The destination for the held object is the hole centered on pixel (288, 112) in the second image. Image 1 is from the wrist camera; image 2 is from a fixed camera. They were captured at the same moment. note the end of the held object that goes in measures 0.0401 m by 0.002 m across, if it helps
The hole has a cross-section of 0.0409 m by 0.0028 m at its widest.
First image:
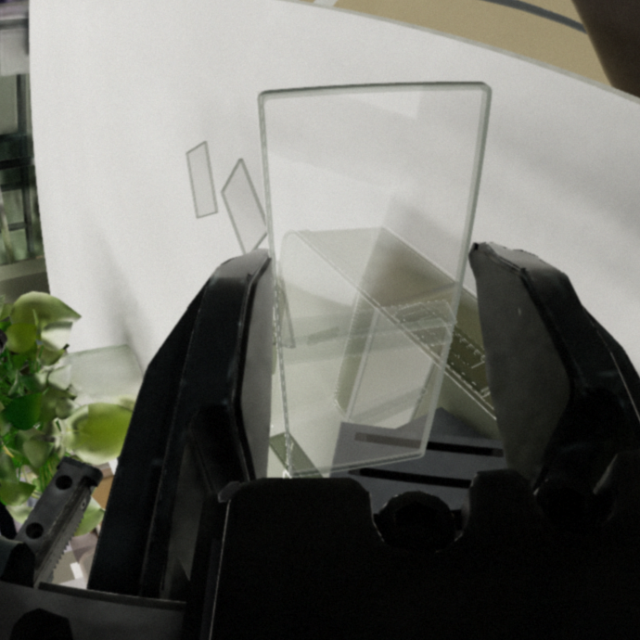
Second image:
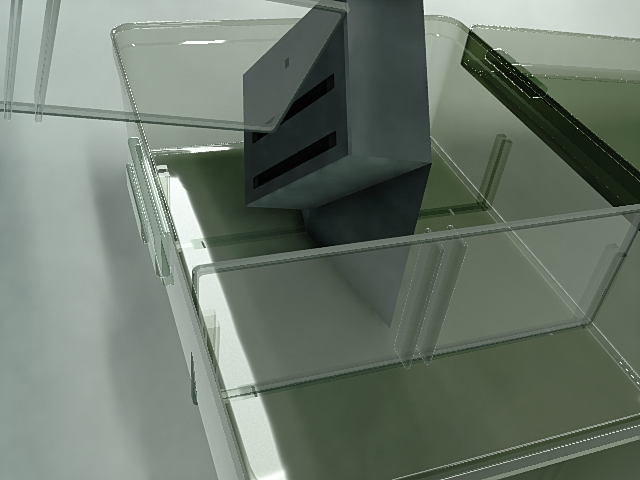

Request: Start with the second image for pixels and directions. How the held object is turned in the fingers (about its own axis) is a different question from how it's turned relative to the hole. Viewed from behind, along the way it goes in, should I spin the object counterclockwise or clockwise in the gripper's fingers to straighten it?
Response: clockwise
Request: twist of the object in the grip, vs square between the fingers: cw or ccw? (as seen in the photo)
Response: ccw
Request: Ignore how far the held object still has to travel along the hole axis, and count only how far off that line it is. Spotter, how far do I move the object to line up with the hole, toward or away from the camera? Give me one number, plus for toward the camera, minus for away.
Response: -19 mm
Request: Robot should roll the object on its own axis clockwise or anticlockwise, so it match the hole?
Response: clockwise
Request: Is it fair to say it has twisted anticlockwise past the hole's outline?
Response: Yes
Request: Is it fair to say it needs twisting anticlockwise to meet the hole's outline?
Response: No
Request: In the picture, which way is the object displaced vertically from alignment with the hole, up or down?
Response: Up
